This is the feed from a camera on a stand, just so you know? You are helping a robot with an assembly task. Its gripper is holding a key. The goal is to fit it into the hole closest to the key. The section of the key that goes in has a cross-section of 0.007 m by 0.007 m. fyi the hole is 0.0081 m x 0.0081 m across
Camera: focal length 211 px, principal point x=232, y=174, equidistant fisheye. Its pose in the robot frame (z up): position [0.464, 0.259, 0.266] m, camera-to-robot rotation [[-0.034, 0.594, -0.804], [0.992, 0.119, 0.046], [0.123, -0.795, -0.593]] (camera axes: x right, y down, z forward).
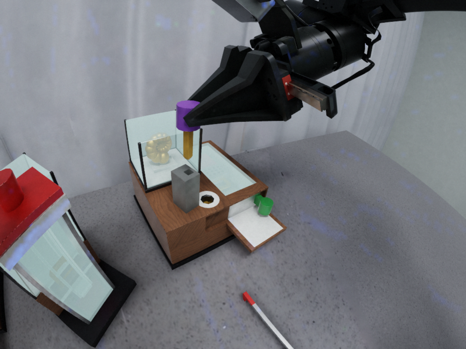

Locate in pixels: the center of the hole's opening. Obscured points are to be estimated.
x=188, y=172
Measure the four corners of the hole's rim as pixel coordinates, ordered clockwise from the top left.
x=183, y=171, x=189, y=168, x=194, y=172, x=188, y=175
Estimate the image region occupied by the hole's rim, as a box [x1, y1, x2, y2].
[183, 168, 194, 175]
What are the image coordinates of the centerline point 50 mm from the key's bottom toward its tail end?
x=188, y=111
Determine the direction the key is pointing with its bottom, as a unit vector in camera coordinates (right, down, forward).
[-0.12, 0.79, 0.59]
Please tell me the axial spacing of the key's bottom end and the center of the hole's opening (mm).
17.0 mm
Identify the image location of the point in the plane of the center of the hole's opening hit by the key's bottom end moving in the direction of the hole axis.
x=187, y=172
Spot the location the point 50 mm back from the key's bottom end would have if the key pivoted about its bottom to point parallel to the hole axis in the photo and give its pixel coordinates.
x=188, y=111
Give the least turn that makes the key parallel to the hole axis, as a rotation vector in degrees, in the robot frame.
[0, 0, 0]
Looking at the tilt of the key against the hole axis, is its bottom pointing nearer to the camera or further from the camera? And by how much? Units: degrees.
0°
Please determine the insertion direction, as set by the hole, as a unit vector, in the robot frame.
[0.00, 0.00, -1.00]
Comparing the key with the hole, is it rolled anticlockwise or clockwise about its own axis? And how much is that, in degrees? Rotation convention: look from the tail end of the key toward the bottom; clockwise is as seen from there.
Hard to tell from this view: somewhere between 4° clockwise and 54° anticlockwise. I'd look again from closer, or from another side.
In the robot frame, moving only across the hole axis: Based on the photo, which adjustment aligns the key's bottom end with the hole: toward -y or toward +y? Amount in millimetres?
+y, 0.7 mm
